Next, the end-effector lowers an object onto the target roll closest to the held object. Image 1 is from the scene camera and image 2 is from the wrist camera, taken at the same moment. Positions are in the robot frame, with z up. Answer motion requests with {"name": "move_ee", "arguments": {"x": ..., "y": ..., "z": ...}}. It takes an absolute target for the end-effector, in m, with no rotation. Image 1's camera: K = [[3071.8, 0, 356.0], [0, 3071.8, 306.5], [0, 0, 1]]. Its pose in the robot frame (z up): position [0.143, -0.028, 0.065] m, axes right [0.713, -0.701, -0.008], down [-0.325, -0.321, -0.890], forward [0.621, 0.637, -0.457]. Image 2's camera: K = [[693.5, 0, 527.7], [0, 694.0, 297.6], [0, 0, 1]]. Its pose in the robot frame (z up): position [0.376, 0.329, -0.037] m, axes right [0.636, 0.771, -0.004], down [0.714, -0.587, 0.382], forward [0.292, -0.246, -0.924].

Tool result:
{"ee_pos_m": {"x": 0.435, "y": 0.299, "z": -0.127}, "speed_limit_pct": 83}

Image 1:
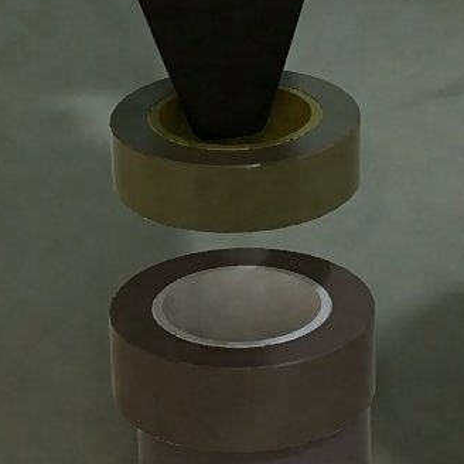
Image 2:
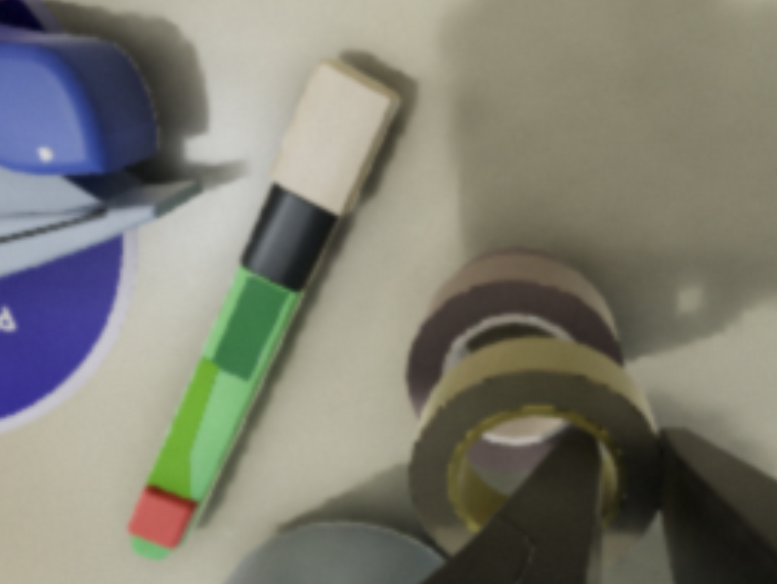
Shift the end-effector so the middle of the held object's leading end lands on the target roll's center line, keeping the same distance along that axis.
{"name": "move_ee", "arguments": {"x": 0.433, "y": 0.296, "z": -0.127}}
